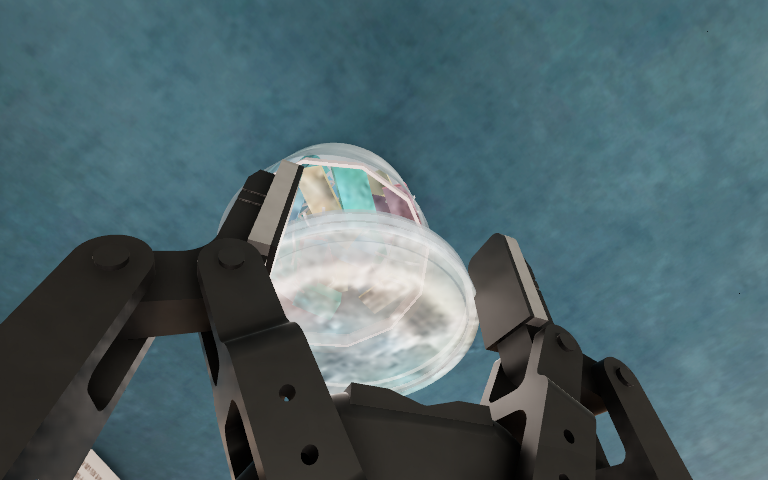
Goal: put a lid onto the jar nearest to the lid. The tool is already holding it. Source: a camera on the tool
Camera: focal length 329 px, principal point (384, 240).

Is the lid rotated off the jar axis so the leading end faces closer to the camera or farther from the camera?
closer

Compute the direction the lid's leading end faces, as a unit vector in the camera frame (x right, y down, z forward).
[-0.08, -0.56, 0.82]

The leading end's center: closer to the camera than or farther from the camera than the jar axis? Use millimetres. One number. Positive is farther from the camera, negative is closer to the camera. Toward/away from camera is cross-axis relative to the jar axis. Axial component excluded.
13.7

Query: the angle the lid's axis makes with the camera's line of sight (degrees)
47

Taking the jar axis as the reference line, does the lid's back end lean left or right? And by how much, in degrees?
3° right

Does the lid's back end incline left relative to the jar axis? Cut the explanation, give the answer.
no

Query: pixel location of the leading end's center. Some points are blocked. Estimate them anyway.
(353, 313)

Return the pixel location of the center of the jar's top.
(327, 264)

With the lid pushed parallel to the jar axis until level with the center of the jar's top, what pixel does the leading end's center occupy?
(354, 293)
